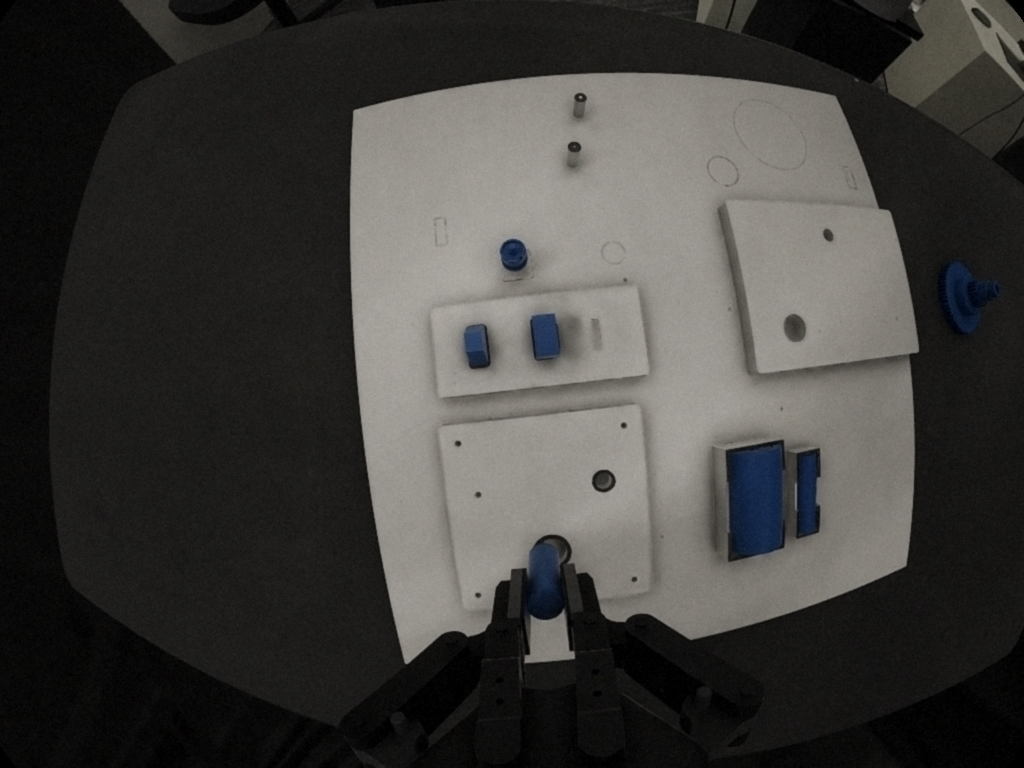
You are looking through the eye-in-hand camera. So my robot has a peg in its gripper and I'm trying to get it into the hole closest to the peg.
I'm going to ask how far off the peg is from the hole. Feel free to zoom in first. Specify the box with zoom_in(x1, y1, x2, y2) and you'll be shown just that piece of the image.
zoom_in(490, 510, 600, 620)
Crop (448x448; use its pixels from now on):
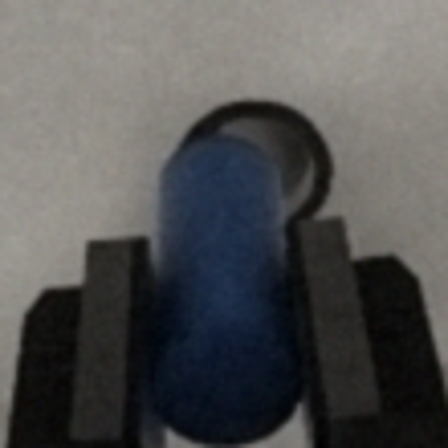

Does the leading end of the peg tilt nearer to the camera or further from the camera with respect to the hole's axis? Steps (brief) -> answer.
If it were straight, the peg would be seen about 21° from end-on
It's seen about 25° from end-on
Its rear end leans 25 - 21 = 4° further from the camera, so its leading end points nearer to the camera
Final answer: Nearer

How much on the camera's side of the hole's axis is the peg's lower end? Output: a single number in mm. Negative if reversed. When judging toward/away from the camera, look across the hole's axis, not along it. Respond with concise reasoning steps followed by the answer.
Leading end at (219, 189), hole at (253, 174)
Gap along the axis ≈ 12.3 mm
Pushed straight in, it lands at (218, 156)
Its miss has a component of 19.3 px nearer to the camera
Scale that way ≈ 6.7 px/mm
Offset = 19.3 / 6.7 = 2.9 mm
Final answer: 2.9

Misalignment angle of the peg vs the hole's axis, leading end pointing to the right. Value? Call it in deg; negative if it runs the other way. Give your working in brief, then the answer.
Leading end at (219, 189)
50 mm back along its center line: (228, 386)
If it were straight, that would be at (222, 360)
The difference has a component of 4.7 px to the right
At about 9.72 px/mm, that's 4.7 / 9.72 = 0.5 mm
Its rear end leans asin(0.5 / 50) = 1° that way, so its leading end points to the left
Final answer: -1
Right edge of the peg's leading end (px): (280, 184)
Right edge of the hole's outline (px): (315, 169)
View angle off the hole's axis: 21°
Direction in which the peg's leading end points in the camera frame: [0.05, -0.04, 1.00]
